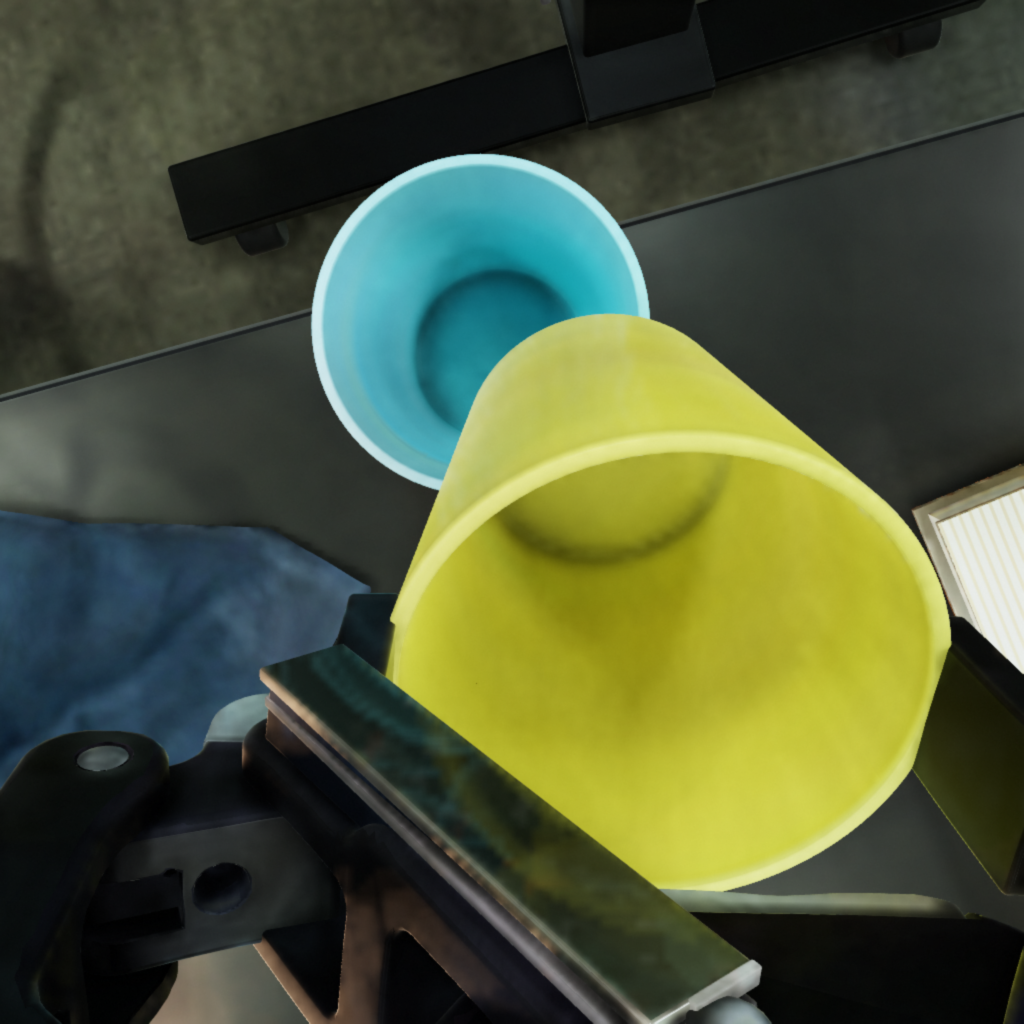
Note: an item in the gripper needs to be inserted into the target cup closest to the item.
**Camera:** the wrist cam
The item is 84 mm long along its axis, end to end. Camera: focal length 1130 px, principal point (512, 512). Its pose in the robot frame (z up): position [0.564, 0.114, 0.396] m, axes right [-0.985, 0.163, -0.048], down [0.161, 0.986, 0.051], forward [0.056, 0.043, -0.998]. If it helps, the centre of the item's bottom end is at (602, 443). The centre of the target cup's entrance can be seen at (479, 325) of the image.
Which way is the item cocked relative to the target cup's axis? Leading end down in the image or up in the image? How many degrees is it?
up, 25°

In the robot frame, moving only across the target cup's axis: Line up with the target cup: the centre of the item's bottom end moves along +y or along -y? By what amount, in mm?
-y, 31.5 mm

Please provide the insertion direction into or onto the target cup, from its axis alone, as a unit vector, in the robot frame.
[0.00, 0.00, -1.00]

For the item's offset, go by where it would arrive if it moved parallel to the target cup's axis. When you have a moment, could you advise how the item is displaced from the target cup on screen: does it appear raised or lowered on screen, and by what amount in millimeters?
Lowered, 27.4 mm

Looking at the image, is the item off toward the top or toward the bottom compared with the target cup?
It's off toward the bottom of the image.

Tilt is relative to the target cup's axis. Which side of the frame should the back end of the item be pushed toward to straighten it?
Left

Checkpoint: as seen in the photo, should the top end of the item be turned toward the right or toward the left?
left

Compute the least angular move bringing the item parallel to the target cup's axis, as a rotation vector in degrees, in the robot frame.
[25, 0, 0]

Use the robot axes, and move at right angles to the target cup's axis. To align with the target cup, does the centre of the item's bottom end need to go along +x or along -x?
+x

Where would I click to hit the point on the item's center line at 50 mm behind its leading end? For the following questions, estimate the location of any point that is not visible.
(633, 570)

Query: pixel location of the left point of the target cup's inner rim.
(320, 326)

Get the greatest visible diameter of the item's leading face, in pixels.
274 px

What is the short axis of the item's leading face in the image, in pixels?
247 px

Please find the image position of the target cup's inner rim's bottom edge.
(479, 486)

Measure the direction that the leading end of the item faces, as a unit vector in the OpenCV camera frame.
[-0.03, -0.47, 0.88]

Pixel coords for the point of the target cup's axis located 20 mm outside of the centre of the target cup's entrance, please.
(472, 315)

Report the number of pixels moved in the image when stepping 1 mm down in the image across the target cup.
4.4

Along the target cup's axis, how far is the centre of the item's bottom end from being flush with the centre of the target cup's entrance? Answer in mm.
Hard to tell from nearly end-on: about 16 to 44 mm. A look from the side would help.

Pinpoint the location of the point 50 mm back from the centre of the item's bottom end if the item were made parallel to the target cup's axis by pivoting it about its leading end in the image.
(612, 440)

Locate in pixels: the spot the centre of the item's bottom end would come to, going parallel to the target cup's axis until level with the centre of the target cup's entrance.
(597, 444)
